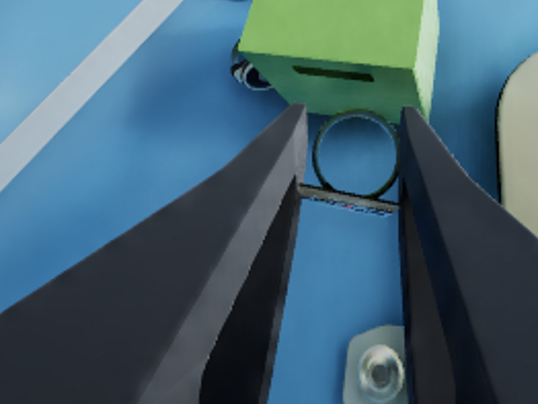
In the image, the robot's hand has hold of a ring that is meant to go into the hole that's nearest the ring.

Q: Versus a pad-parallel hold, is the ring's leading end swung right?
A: yes
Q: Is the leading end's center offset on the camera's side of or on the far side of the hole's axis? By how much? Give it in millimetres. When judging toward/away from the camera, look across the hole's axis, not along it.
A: 6.4 mm to the camera's side
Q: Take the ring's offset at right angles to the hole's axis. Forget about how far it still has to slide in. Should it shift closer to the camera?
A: No
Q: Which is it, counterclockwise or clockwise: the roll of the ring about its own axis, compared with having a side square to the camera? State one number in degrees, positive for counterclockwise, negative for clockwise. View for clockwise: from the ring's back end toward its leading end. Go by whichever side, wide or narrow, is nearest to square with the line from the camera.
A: -1
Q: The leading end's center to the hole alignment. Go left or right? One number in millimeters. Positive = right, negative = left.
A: -9.3
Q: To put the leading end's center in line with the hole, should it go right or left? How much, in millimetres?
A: 9.3 mm left
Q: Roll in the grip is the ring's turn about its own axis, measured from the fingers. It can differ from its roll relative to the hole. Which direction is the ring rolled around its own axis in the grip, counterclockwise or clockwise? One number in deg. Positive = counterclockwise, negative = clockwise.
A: -3
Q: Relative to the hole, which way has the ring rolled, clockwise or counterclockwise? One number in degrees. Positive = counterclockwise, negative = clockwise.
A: -14
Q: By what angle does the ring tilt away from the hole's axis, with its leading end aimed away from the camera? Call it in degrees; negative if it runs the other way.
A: 0
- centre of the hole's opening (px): x=332, y=73
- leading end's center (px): x=365, y=110
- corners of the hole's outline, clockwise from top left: x=290, y=65, x=371, y=74, x=375, y=82, x=296, y=73
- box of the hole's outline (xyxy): [290, 65, 375, 82]
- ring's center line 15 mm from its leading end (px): x=352, y=178
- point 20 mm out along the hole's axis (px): x=315, y=156
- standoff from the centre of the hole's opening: 9.1 mm
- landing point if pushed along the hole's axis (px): x=372, y=72
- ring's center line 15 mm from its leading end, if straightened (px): x=353, y=178
